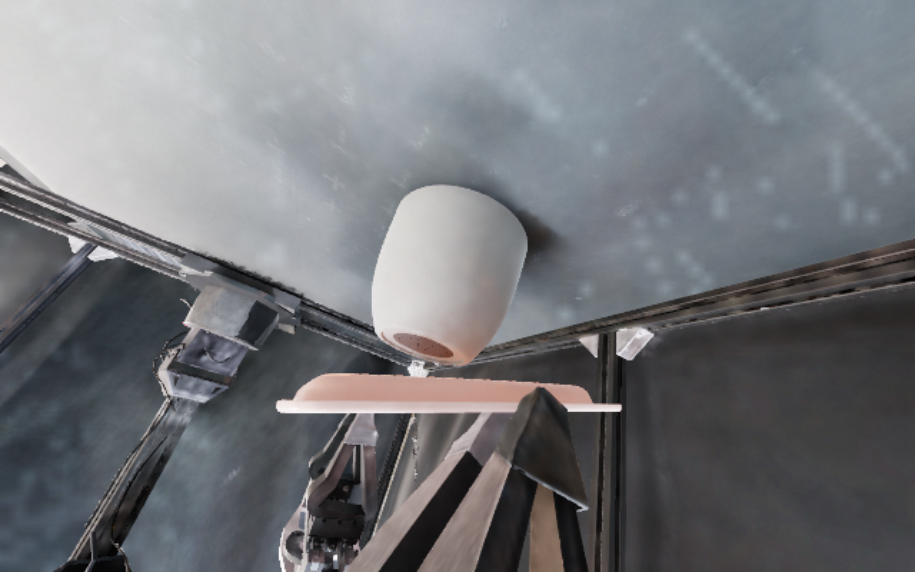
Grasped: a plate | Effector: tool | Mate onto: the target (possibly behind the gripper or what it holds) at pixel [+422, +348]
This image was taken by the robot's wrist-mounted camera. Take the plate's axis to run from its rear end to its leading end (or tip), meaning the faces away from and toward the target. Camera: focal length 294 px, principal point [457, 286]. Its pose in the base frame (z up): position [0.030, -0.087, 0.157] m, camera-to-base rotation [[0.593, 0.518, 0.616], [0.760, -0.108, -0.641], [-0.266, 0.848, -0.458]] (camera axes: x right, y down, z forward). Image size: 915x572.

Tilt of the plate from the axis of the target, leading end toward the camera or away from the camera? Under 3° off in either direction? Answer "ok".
Toward
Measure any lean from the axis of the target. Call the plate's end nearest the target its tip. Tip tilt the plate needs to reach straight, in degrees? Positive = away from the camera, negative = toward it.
+4°
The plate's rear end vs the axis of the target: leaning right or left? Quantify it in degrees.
Right, 16°
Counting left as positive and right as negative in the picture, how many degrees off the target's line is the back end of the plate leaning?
-16°
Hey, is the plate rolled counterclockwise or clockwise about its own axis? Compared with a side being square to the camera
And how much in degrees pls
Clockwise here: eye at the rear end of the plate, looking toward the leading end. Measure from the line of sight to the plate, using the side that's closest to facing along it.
Clockwise, 20°
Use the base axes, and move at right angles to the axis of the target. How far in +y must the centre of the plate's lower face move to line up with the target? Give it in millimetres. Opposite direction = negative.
-10.7
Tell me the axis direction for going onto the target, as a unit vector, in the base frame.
[0.00, 0.00, -1.00]
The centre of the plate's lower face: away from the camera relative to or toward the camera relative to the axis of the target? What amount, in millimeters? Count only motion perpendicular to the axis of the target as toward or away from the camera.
Unclear from this view: probably between 17.0 mm toward and 2.0 mm away. I'd look again from closer, or from another side.
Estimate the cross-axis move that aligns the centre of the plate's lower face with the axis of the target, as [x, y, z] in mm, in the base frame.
[7.8, -10.7, 0.0]
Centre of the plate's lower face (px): [410, 387]
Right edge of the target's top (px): [469, 363]
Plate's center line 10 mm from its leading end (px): [409, 403]
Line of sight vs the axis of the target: 76°
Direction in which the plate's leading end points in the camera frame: [0.01, -0.93, 0.37]
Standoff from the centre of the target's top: 30.8 mm
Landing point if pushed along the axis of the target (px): [425, 344]
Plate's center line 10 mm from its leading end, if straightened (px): [405, 403]
